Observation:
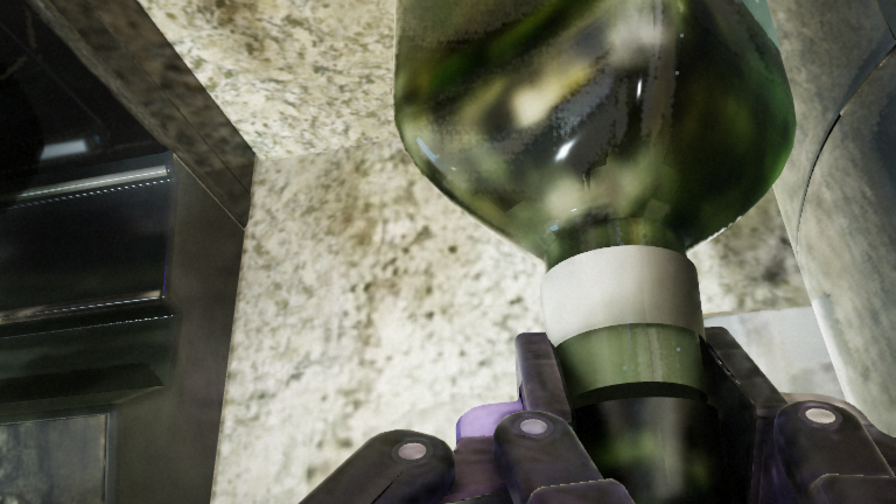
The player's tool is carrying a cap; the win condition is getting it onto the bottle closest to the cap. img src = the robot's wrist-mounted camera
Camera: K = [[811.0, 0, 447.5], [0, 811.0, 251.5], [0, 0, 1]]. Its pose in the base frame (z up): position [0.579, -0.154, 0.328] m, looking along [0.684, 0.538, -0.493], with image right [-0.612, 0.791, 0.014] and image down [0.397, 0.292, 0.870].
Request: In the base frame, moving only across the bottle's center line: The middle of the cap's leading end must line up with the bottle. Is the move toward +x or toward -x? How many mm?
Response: 0.5 mm -x
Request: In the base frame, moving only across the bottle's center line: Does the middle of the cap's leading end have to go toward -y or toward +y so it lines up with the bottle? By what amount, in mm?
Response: 0.2 mm -y
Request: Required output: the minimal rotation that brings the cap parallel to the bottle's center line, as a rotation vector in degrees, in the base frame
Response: [2, -2, 0]
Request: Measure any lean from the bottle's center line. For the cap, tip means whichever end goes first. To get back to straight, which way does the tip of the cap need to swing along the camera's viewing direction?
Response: Away from the camera
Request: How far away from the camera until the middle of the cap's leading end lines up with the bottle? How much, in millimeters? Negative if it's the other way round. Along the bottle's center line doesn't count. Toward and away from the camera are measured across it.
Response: -0.4
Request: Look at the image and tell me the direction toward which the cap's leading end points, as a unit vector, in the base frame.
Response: [-0.03, -0.03, -1.00]
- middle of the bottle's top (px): (633, 406)
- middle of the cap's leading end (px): (633, 421)
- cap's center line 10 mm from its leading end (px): (640, 475)
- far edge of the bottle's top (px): (636, 428)
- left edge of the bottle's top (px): (560, 413)
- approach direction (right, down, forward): [-0.01, -0.87, 0.49]
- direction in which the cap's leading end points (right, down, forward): [-0.02, -0.89, 0.45]
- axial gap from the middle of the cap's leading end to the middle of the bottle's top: 2.6 mm
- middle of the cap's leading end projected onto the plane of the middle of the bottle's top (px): (632, 407)
